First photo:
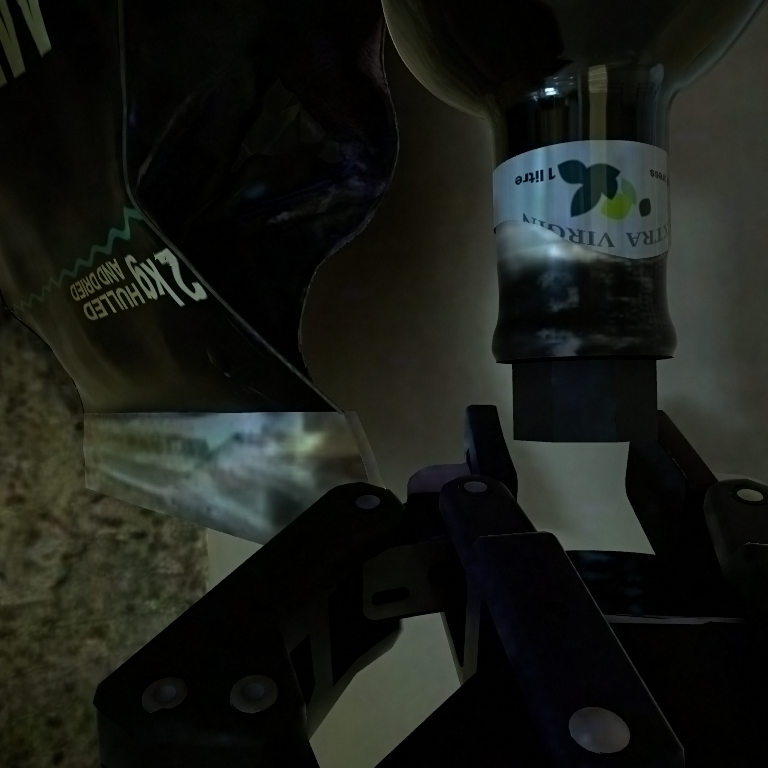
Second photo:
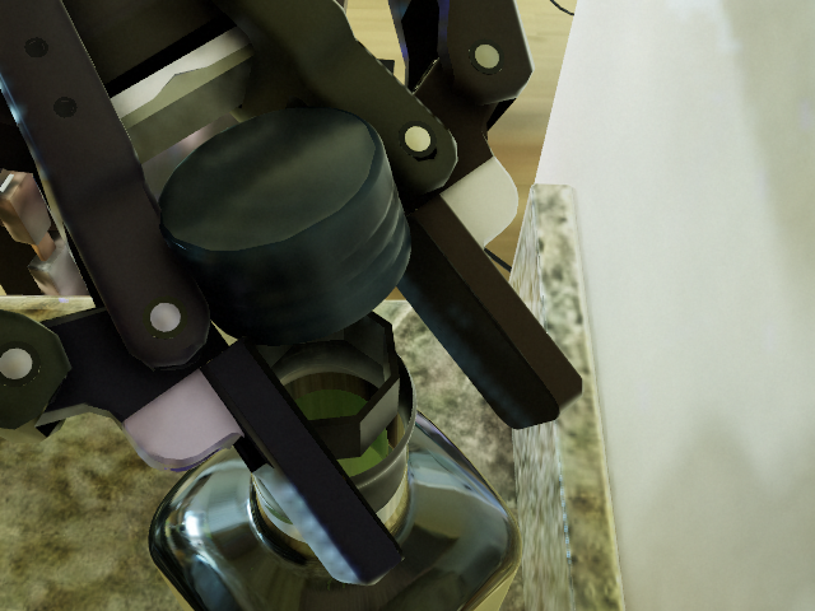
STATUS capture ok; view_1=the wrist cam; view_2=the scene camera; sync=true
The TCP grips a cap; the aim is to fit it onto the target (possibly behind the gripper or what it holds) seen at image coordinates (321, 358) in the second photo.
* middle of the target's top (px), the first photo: (583, 438)
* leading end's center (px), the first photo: (596, 564)
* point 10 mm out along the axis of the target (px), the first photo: (584, 492)
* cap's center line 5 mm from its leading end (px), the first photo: (597, 593)
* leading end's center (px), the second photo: (306, 264)
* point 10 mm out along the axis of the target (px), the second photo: (318, 327)
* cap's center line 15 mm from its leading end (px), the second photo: (272, 186)
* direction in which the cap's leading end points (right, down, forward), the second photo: [0.24, 0.69, 0.68]
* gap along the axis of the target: 22.8 mm
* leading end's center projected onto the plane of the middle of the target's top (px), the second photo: (313, 341)
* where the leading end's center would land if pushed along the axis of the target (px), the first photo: (593, 439)
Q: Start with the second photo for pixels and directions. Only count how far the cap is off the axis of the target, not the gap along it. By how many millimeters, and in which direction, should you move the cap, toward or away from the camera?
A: 3.4 mm toward the camera
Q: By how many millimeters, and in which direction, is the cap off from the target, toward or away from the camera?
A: 3.4 mm away from the camera
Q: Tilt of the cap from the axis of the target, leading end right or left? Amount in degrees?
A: right, 14°
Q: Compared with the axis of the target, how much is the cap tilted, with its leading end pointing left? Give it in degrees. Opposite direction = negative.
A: -14
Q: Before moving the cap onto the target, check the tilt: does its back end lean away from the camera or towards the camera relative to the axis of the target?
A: away
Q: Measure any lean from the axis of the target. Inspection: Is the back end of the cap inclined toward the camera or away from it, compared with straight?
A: The back end is inclined 15° away from the camera.
